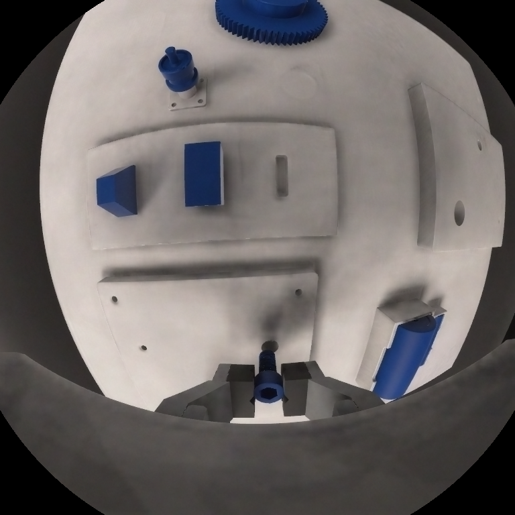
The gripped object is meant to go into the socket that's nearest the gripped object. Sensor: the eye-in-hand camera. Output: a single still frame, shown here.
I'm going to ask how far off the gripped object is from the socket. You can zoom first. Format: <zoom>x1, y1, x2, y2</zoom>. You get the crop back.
<zoom>220, 300, 320, 400</zoom>
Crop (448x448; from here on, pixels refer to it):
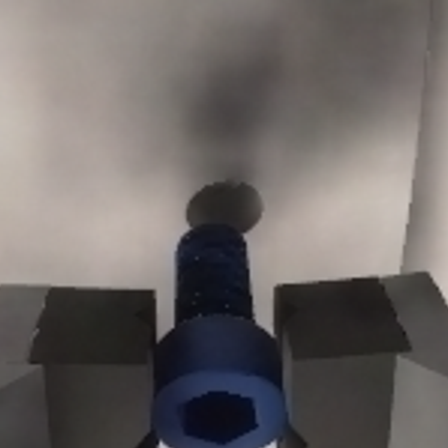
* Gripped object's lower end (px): (211, 249)
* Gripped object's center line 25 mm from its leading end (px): (217, 397)
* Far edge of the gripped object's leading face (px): (217, 276)
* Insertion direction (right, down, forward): [-0.10, -0.25, 0.96]
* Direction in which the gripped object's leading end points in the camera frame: [0.02, -0.12, 0.99]
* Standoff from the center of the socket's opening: 3.7 mm
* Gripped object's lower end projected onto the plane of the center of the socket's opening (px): (206, 228)
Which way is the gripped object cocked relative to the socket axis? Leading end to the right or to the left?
Right
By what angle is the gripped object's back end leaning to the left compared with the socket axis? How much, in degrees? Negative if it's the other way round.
5
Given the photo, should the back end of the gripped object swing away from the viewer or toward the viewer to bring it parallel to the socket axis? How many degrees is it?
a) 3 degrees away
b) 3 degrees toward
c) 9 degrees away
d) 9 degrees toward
c
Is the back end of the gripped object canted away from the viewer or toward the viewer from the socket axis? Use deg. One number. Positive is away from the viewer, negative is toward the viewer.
-9
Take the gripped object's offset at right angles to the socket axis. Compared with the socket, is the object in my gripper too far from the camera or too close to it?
It's too far from the camera.
